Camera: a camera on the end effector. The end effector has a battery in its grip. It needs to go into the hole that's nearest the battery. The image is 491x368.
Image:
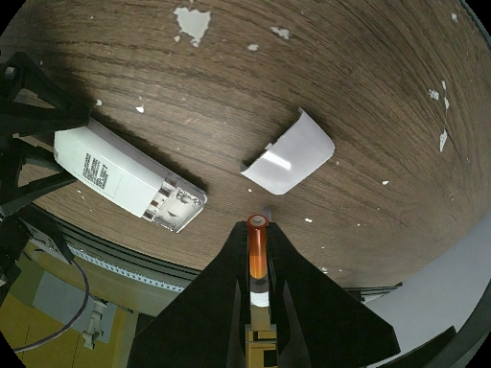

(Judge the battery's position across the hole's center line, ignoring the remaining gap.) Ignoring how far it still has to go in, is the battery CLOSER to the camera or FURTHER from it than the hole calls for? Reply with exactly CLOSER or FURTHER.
FURTHER

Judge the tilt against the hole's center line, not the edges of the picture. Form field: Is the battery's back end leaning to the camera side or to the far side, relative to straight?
The back end leans 10° to the far side.

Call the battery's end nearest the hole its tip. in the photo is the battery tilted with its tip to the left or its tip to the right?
left

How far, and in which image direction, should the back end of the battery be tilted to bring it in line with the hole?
6° to the left

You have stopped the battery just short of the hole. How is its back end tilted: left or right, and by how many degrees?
Right, 6°
